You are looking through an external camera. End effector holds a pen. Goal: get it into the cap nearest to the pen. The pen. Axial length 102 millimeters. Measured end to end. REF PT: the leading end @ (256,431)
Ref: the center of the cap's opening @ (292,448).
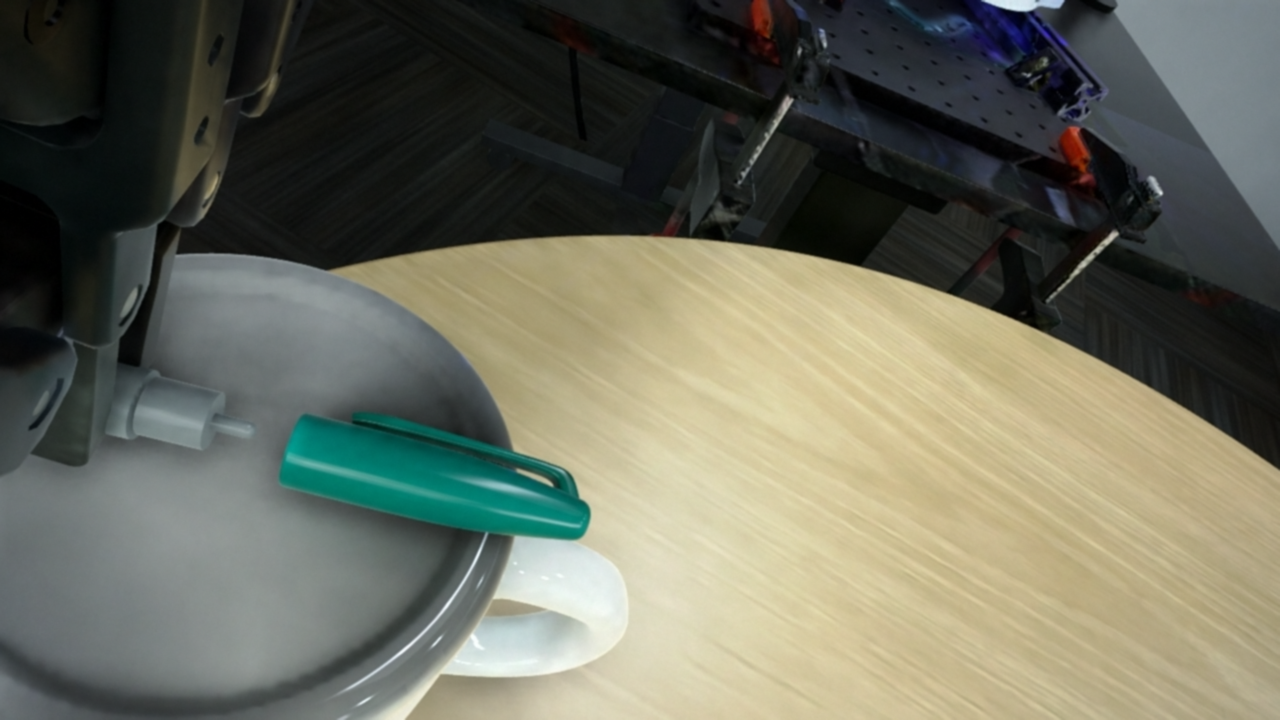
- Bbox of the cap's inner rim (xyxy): [280, 416, 303, 480]
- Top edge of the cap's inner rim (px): (302,416)
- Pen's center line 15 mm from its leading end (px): (156,407)
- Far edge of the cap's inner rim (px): (296,449)
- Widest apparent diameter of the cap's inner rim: 68 px
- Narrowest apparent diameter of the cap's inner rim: 10 px
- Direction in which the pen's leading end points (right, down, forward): [0.93, 0.28, 0.23]
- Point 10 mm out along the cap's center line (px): (228,432)
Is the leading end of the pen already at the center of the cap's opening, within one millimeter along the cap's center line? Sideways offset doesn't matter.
No
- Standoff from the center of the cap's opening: 5.8 mm
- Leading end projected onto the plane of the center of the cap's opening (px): (293,441)
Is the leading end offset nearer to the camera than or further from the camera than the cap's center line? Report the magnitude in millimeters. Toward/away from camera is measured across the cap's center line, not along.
1.4 mm nearer
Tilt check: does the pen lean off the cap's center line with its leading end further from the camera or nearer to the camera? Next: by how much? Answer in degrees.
0°
